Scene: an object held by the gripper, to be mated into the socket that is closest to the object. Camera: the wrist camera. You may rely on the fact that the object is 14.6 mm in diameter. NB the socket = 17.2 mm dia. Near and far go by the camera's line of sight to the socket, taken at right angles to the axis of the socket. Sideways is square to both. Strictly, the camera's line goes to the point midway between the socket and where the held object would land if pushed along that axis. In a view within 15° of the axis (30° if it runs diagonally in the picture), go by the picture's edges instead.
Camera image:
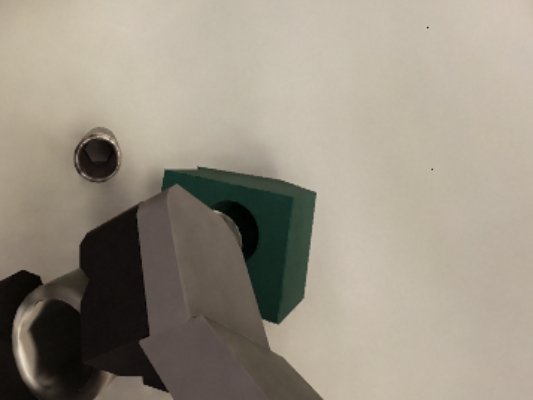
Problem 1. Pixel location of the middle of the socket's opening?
[228, 232]
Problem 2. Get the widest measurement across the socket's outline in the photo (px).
66 px
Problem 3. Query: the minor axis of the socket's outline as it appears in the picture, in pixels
57 px
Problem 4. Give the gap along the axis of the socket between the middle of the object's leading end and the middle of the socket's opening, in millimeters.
23.7 mm
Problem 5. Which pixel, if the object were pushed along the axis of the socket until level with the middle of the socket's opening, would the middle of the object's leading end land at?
[244, 230]
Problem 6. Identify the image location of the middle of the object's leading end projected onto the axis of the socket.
[195, 242]
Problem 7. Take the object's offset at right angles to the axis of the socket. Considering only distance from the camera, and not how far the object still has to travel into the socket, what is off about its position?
It is too close to the camera
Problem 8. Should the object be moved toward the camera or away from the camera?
away from the camera
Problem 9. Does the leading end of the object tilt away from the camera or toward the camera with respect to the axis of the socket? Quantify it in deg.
Away, 1 deg
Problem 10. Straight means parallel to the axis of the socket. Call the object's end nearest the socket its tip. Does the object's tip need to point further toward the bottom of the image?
Yes
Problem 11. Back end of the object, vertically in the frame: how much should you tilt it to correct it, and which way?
5°, up
